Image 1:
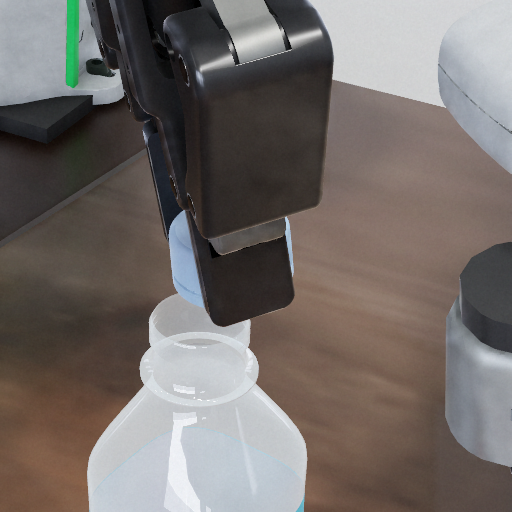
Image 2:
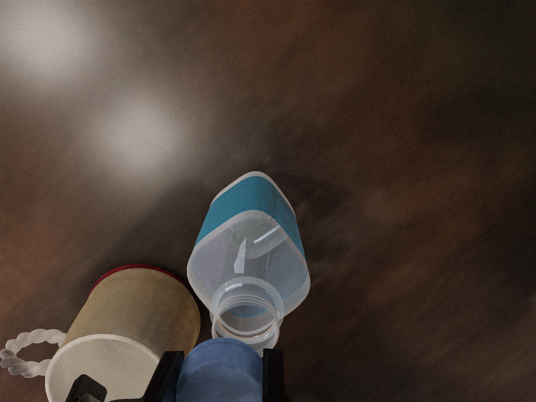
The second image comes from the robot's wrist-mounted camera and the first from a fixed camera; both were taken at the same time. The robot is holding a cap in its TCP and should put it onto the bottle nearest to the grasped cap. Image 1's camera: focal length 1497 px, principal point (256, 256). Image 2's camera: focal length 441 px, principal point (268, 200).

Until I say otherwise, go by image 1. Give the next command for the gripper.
Tilt the cap's back end 6° right, pivoting on its leading end. Move the cap 9 mm left and 5 mm away from the camera. Then push it straight on.
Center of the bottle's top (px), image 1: (199, 319)
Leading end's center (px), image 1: (233, 275)
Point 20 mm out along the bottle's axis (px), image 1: (200, 255)
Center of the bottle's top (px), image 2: (245, 332)
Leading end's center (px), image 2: (223, 376)
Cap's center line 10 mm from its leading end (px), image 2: (221, 393)
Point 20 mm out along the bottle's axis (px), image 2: (243, 365)
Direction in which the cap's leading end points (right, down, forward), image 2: [-0.02, -0.19, 0.98]
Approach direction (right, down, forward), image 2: [-0.01, -0.28, 0.96]
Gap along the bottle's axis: 17 mm
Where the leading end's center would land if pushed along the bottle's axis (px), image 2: (227, 347)
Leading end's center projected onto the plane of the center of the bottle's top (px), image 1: (232, 330)
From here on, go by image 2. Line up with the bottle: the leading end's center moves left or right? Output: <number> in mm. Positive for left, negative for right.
-7
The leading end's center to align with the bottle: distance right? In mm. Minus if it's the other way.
+7
